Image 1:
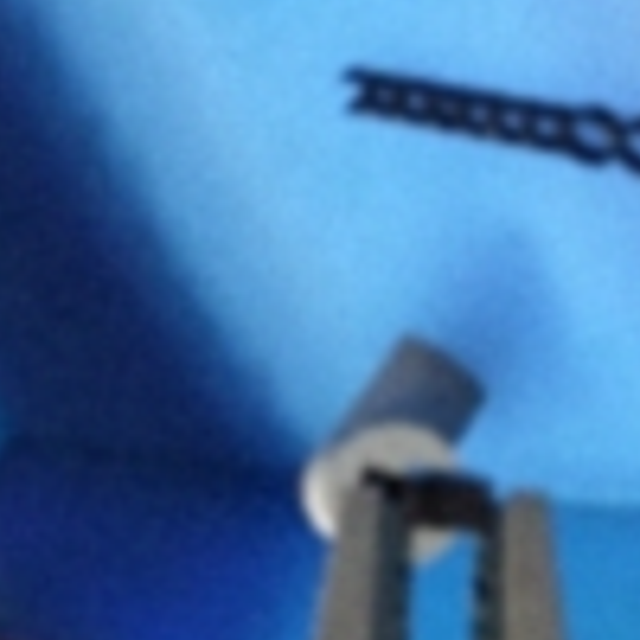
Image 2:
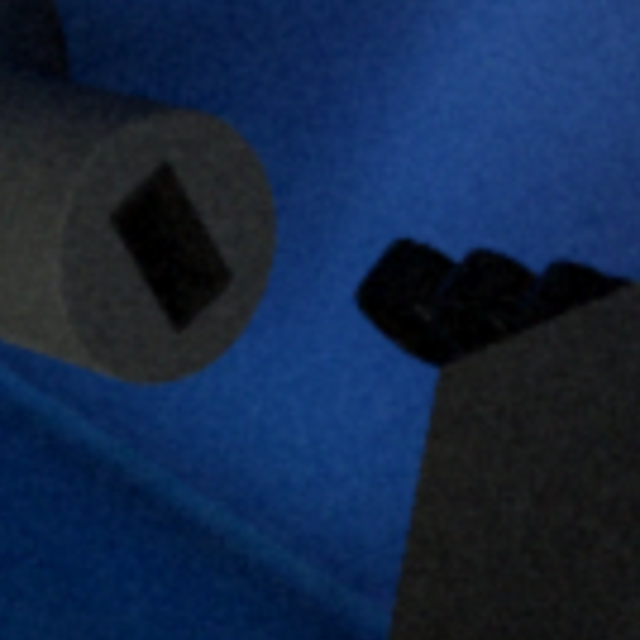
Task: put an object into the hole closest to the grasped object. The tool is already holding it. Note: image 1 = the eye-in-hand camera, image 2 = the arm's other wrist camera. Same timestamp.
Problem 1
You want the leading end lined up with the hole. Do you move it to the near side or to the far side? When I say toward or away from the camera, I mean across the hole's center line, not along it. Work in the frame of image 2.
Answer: near side
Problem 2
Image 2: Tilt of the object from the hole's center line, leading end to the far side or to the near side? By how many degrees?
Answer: far side, 9 deg
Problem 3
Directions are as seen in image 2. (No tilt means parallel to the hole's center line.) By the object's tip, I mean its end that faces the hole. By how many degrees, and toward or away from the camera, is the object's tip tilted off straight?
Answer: 9 degrees, away from the camera.
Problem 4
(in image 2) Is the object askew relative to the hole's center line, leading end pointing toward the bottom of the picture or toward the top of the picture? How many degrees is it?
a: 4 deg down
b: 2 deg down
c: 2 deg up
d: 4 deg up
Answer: a
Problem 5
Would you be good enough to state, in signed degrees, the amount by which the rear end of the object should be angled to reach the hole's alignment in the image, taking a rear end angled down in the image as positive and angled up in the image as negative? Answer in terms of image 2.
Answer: +4°
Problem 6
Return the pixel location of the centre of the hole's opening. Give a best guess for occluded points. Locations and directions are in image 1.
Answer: [396, 495]
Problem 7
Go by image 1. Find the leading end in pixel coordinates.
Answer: [444, 484]
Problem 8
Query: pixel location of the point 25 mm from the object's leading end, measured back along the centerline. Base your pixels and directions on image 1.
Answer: [444, 489]
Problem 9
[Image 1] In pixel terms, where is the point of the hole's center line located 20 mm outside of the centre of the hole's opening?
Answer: [416, 500]
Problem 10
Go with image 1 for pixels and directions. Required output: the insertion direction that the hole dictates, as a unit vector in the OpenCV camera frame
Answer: [-0.16, 0.30, 0.94]
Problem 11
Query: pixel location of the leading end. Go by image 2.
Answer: [386, 298]
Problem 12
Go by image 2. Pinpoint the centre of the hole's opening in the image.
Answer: [172, 248]
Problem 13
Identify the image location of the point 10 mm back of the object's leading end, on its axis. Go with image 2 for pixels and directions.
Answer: [467, 311]
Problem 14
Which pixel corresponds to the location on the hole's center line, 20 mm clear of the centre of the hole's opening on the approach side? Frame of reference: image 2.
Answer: [343, 296]
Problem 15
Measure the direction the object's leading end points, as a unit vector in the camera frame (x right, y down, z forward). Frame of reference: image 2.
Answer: [-0.65, -0.13, 0.75]
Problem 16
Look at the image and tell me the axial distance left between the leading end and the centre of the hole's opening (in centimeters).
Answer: 2.0 cm
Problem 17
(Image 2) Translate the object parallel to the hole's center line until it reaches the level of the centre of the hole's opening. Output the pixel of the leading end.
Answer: [213, 250]
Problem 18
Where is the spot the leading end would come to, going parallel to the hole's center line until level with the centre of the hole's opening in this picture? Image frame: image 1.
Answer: [421, 481]
